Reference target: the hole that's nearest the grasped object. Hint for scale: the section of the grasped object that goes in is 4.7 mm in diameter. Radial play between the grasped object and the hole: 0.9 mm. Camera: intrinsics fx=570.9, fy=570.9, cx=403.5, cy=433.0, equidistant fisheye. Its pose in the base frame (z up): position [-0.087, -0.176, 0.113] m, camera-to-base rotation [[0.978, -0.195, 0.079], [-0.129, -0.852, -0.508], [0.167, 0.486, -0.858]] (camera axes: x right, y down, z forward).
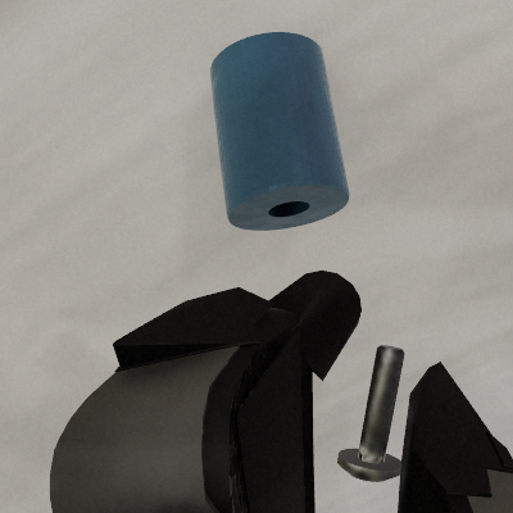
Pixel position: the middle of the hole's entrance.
[289, 209]
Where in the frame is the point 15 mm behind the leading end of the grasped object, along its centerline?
[375, 432]
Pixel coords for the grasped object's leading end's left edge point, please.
[377, 344]
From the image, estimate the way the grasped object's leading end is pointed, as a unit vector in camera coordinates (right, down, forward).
[0.19, -0.95, -0.24]
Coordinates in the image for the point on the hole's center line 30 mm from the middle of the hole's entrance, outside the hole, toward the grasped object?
[323, 397]
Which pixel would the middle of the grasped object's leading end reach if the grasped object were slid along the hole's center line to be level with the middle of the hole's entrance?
[365, 214]
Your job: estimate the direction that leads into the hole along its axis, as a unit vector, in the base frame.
[0.00, 0.90, -0.44]
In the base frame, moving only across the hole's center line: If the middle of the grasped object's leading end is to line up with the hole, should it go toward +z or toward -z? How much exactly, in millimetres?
8.7 mm +z
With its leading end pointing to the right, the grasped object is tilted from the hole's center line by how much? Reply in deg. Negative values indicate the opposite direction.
21
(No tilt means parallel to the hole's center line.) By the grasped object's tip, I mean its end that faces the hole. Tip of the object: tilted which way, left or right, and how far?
21° to the right
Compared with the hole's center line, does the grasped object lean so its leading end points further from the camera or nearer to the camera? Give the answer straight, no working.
nearer
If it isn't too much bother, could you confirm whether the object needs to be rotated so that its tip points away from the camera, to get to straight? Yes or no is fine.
Yes
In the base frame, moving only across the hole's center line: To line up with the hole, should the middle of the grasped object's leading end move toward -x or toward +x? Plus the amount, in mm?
12.4 mm -x
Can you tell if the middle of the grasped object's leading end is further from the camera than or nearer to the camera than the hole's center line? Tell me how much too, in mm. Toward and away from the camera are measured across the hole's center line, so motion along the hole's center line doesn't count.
10.0 mm further
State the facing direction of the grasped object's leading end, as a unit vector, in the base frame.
[0.35, 0.91, -0.23]
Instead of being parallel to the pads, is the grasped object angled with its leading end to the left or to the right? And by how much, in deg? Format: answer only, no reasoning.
7° right
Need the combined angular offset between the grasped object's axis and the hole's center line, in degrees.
24
